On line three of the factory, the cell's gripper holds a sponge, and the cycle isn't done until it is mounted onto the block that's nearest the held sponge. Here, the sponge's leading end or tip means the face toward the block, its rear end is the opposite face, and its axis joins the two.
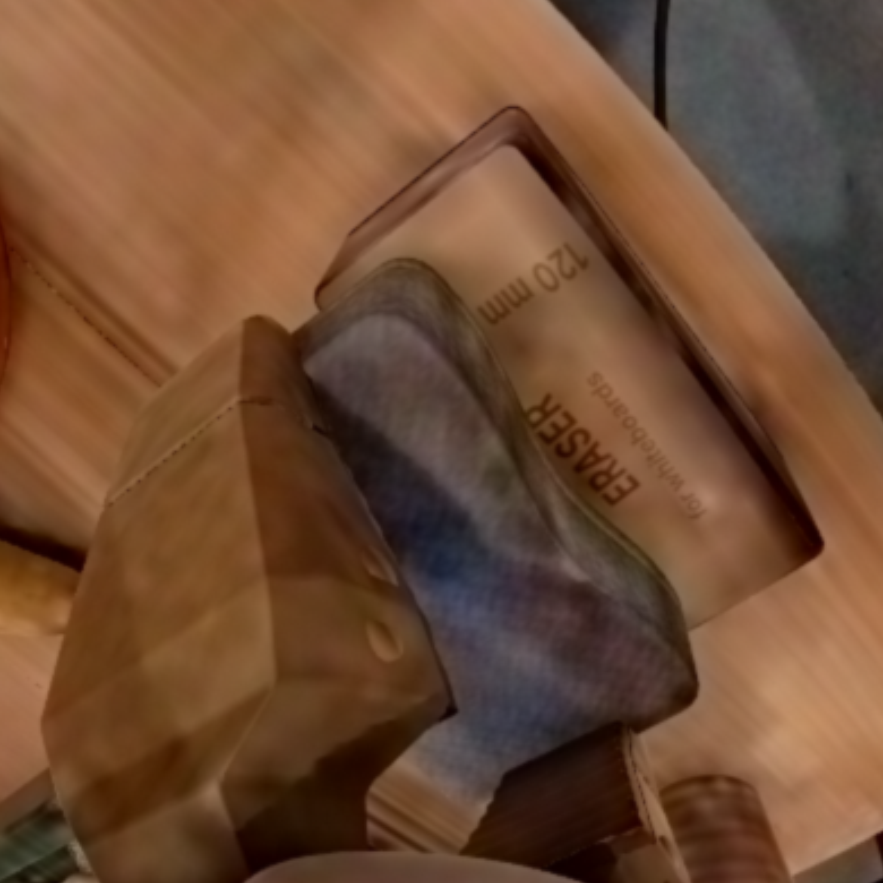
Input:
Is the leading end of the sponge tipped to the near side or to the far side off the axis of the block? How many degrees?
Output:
1 degree to the far side

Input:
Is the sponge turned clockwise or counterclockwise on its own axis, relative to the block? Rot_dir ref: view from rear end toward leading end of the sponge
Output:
Clockwise

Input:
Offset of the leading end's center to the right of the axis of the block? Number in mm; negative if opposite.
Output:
-36

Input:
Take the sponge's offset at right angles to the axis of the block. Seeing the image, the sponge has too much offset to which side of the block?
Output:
The left

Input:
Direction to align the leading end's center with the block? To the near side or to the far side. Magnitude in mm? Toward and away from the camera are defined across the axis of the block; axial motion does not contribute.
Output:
23 mm to the near side

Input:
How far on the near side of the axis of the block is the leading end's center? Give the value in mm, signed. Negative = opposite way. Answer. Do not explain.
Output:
-23
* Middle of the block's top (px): [595, 437]
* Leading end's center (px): [436, 530]
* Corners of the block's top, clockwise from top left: [302, 297], [519, 123], [829, 552], [640, 661]
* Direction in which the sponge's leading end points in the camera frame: [0.09, -0.45, 0.89]
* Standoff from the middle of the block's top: 2 mm
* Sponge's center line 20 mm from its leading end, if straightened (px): [429, 584]
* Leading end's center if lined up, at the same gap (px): [596, 441]
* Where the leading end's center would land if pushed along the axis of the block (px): [436, 526]
